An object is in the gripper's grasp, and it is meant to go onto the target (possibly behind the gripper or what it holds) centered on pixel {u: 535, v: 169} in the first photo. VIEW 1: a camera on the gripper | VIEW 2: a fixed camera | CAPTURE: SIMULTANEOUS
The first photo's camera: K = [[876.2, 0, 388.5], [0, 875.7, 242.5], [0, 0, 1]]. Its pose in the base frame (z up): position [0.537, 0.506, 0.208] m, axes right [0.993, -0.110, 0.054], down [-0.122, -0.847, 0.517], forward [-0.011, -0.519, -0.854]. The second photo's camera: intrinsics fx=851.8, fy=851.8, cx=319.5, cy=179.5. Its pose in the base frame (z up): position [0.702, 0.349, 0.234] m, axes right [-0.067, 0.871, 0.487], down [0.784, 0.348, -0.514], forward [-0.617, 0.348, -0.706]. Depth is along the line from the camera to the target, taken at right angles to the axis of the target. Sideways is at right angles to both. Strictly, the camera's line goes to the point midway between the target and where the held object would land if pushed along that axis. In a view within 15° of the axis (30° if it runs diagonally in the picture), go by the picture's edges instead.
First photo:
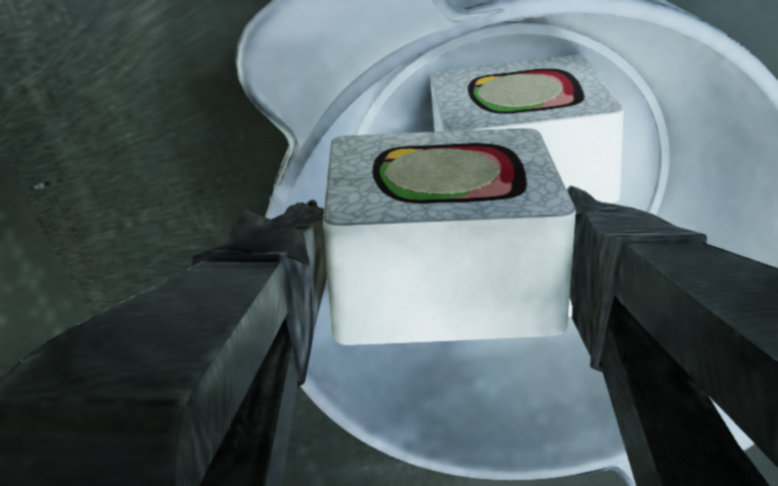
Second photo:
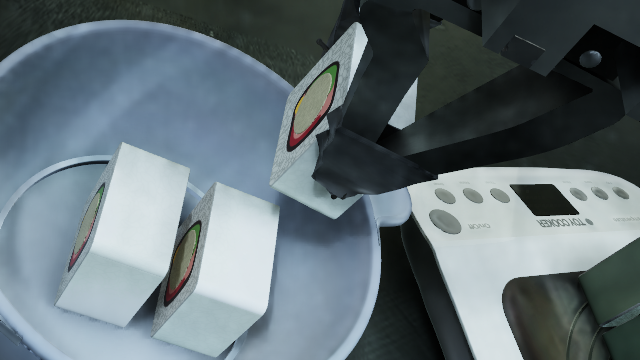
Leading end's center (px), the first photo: (431, 195)
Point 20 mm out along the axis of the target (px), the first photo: (555, 215)
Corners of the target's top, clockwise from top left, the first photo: (447, 132), (621, 111), (618, 203), (454, 223)
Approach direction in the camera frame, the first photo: [-0.05, -0.52, 0.85]
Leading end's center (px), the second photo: (251, 172)
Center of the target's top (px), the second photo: (241, 241)
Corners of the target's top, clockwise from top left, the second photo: (216, 179), (281, 204), (269, 308), (196, 284)
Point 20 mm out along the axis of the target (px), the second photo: (273, 207)
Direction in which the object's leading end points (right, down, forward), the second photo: [-0.54, 0.51, 0.67]
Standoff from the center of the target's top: 3.6 mm
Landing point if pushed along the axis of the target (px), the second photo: (246, 178)
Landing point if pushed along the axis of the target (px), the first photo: (430, 188)
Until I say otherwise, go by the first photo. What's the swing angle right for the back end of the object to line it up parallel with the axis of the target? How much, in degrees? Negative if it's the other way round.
1
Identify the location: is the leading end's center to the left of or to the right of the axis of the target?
Left
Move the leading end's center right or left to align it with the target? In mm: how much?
22.2 mm right
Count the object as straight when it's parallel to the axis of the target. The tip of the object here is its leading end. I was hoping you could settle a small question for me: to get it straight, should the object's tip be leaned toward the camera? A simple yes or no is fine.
Yes
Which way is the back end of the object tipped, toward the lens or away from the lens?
Toward the lens
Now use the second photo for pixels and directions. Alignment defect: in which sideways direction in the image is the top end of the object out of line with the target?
Right
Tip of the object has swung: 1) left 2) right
1
